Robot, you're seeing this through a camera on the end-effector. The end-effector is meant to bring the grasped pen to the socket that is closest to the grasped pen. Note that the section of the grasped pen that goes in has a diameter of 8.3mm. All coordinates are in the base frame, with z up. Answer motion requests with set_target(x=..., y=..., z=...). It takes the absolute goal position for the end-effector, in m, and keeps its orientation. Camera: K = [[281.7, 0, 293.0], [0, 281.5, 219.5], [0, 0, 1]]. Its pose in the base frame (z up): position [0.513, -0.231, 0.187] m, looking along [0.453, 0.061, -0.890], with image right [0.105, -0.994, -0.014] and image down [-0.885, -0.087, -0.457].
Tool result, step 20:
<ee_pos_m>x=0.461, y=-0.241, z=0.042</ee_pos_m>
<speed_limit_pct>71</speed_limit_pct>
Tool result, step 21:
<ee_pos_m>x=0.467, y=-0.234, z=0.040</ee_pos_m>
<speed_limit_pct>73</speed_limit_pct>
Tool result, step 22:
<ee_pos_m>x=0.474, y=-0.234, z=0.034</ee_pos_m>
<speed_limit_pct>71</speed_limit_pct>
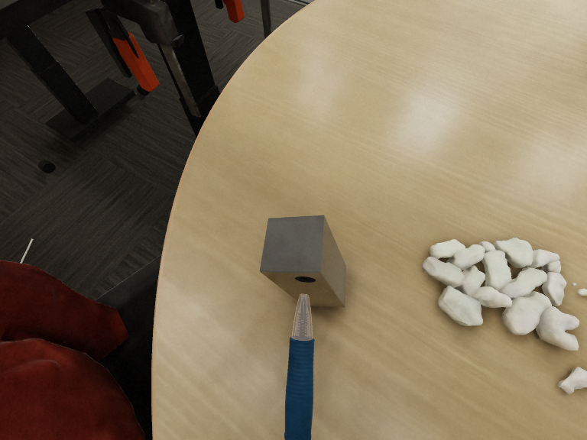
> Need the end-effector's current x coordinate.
0.474 m
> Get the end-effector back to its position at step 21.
set_target(x=0.467, y=-0.234, z=0.040)
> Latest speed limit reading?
71%
